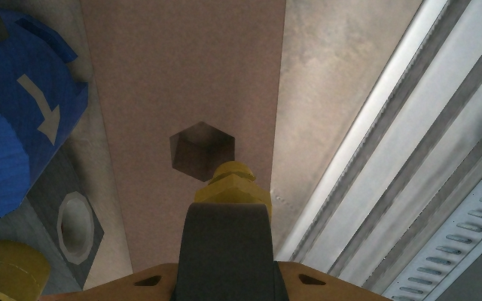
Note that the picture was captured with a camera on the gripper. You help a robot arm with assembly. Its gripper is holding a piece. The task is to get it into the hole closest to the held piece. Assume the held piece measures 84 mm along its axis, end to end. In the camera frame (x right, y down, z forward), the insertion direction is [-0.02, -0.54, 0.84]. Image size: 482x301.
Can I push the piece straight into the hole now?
Not yet. Tilt the piece's back end 6° farther from the camera, pivoting on its leading end. Shift the piece 12 mm left and 2 mm closer to the camera. Then guide it straight in.
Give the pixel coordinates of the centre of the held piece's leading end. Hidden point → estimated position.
(233, 176)
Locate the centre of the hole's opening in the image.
(202, 153)
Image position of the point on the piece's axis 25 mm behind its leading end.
(232, 215)
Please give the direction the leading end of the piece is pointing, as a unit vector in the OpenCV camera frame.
[-0.01, -0.45, 0.89]
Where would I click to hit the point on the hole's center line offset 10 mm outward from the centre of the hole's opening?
(201, 167)
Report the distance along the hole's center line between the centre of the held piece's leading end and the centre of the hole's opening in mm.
12 mm
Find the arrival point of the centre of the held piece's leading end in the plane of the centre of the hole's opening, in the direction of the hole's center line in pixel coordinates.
(233, 158)
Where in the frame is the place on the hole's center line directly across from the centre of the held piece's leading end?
(200, 170)
